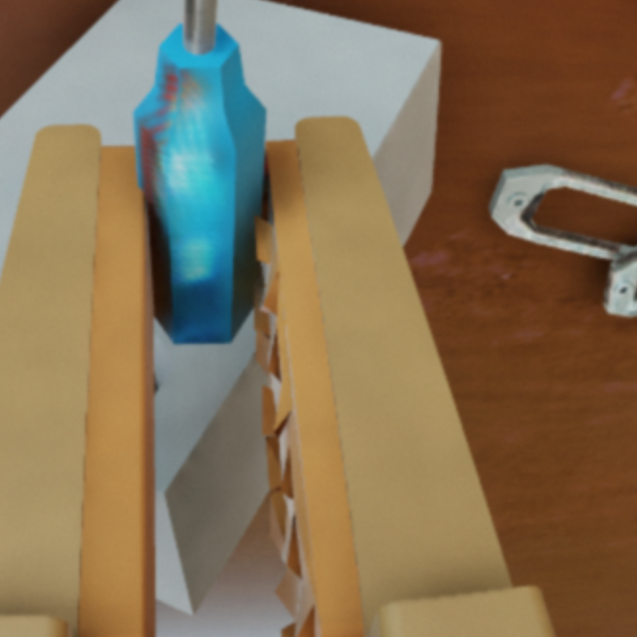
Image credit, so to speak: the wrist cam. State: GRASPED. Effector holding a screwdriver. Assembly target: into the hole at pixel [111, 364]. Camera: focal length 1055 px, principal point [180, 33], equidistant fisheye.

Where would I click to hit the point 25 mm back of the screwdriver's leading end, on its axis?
[199, 42]
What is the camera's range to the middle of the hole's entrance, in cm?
9.8 cm
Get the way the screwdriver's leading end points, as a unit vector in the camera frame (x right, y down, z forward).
[0.02, 0.78, 0.63]
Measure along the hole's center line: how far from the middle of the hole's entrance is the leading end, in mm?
18 mm
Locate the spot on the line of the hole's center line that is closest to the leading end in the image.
[77, 225]
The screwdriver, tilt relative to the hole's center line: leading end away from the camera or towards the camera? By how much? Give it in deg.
away, 4°
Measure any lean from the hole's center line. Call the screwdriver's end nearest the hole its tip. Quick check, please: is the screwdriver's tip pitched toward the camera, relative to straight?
No
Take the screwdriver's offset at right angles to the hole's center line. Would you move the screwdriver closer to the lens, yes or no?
No
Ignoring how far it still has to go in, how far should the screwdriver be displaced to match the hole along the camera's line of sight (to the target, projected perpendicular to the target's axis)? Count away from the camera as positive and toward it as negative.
+11 mm
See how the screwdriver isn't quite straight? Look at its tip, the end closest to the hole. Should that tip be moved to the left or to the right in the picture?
Right
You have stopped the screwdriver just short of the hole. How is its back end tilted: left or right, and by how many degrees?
Right, 4°
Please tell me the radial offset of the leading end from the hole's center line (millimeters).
14 mm
